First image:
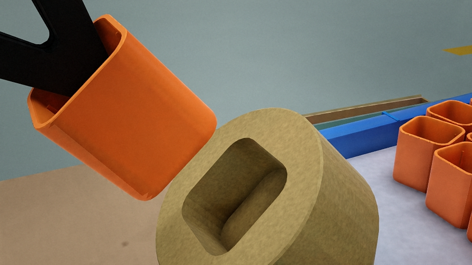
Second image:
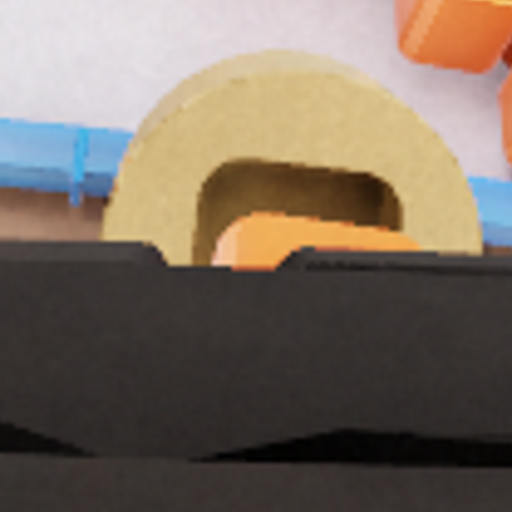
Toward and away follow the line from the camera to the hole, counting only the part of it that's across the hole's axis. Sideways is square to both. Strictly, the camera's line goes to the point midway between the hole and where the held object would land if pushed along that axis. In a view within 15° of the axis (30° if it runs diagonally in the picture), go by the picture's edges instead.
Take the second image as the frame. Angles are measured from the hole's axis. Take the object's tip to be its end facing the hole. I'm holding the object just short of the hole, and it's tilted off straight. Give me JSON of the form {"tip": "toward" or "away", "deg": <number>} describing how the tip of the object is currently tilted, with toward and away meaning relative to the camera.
{"tip": "away", "deg": 1.6}
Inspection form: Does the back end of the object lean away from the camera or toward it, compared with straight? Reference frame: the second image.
The back end leans 1.6° toward the camera.
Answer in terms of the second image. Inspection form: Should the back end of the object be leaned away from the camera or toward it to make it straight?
The back end should be leaned 1.6° away from the camera.
